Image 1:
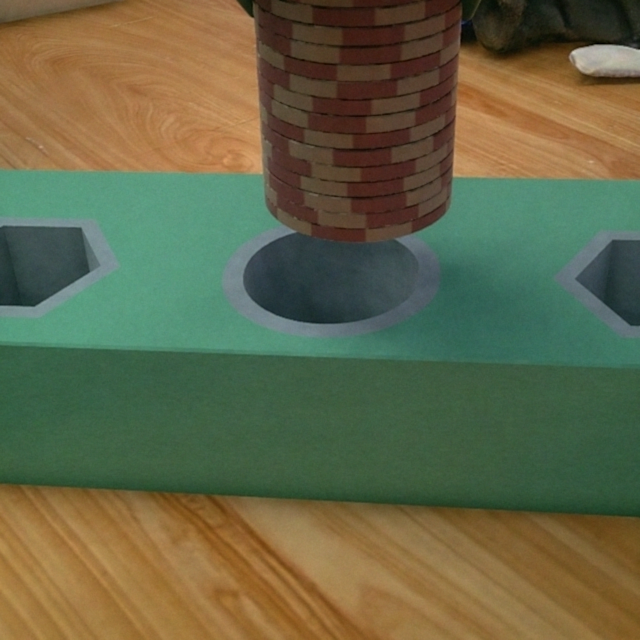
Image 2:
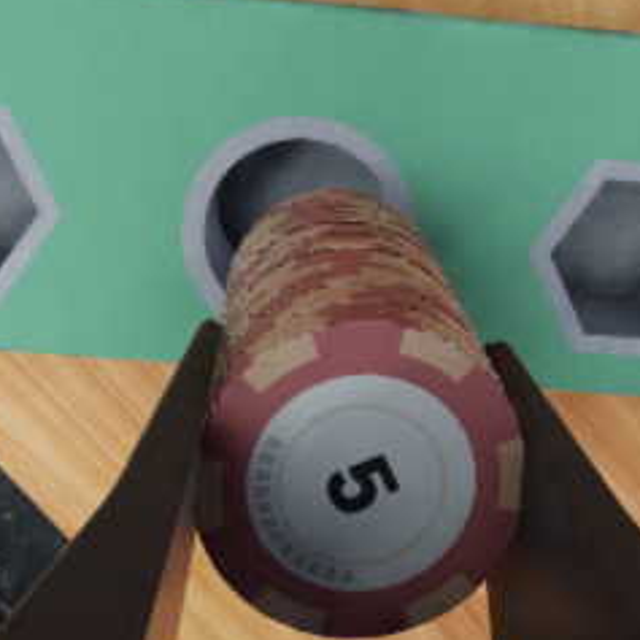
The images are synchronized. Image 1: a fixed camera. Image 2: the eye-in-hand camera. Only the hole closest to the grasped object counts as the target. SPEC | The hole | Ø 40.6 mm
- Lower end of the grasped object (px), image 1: (358, 195)
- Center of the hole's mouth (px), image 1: (331, 272)
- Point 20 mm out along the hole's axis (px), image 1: (328, 194)
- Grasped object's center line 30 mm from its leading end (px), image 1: (357, 58)
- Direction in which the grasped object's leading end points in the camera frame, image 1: [0.02, 0.82, 0.57]
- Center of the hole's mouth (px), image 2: (299, 233)
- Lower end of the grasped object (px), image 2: (333, 291)
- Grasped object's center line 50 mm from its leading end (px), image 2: (352, 418)
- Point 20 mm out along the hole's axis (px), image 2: (298, 262)
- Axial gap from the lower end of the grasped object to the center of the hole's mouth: 22.2 mm
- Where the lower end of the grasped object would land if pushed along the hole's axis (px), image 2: (330, 255)
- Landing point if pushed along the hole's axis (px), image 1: (360, 283)
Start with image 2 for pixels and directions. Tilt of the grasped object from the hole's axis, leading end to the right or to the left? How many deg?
Left, 1.0°
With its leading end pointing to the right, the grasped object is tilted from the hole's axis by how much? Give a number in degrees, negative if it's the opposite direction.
-1.0
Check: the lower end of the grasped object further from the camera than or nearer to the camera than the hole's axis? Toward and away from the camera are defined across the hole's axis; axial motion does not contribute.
Further
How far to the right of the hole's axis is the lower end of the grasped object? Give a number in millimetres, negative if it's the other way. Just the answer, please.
+6.3
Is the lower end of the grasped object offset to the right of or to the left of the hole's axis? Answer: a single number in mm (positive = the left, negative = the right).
-6.3
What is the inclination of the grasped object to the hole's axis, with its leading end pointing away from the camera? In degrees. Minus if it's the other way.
+0.2
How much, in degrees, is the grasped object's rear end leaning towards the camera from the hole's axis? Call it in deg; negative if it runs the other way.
+0.2
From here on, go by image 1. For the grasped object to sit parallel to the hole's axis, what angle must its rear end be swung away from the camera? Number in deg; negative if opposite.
-0.2
